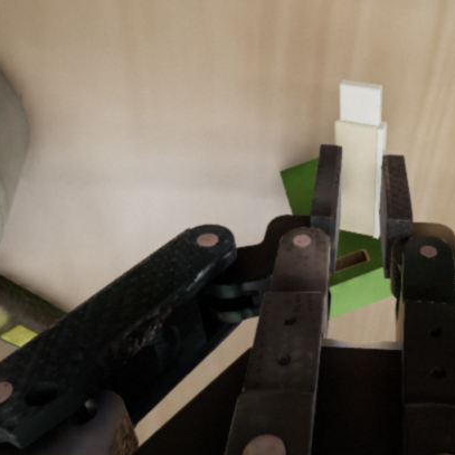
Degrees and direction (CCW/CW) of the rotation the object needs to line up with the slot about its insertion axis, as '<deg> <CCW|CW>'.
32 CCW
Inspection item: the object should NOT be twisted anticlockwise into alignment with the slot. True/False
False
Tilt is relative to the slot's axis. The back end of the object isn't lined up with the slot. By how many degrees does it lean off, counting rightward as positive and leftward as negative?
+13°
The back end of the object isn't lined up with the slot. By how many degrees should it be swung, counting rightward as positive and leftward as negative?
-13°
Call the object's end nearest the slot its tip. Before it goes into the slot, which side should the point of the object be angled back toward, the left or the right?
It should be angled back toward the right.
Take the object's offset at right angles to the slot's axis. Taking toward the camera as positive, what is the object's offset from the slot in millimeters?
4.0 mm
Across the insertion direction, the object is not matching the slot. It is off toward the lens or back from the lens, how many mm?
Toward the lens, 4.0 mm.
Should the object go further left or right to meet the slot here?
left
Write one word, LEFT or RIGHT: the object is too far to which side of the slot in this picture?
RIGHT
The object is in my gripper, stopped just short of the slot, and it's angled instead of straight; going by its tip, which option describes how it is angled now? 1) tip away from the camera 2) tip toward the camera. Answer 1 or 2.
2
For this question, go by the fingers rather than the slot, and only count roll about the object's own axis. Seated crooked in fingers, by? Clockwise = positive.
+15°
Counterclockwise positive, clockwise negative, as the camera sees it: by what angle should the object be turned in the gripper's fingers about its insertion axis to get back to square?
15°
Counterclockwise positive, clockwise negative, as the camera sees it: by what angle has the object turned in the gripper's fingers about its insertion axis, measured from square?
-15°
